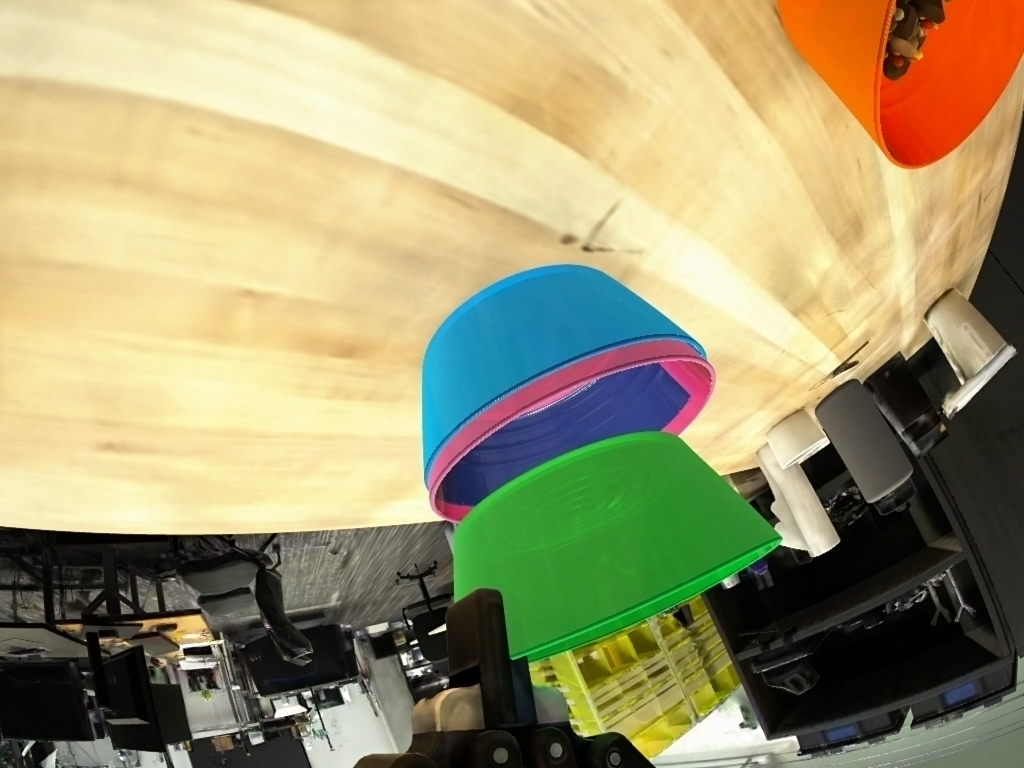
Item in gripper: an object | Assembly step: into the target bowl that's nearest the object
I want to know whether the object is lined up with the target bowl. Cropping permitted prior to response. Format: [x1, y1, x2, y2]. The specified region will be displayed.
[290, 138, 920, 768]
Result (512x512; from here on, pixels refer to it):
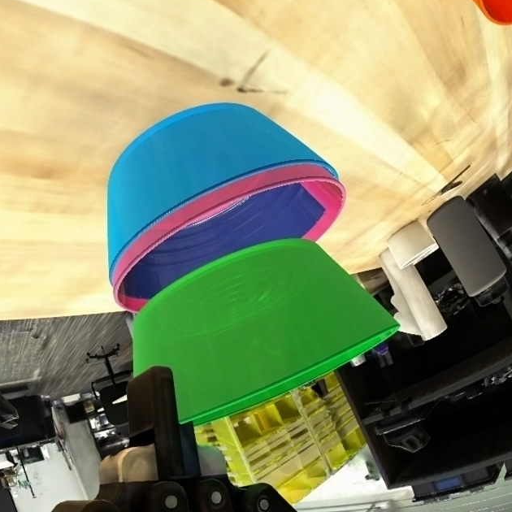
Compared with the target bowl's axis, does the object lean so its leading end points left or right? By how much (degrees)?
1° right
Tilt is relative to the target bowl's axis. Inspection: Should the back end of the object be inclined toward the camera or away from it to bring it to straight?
The back end should be inclined 5° away from the camera.
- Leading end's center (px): [230, 294]
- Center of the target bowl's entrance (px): [236, 258]
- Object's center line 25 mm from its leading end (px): [251, 343]
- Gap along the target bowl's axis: 14 mm
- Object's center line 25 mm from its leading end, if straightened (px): [253, 343]
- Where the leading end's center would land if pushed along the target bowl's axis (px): [218, 267]
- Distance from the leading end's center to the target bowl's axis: 10 mm
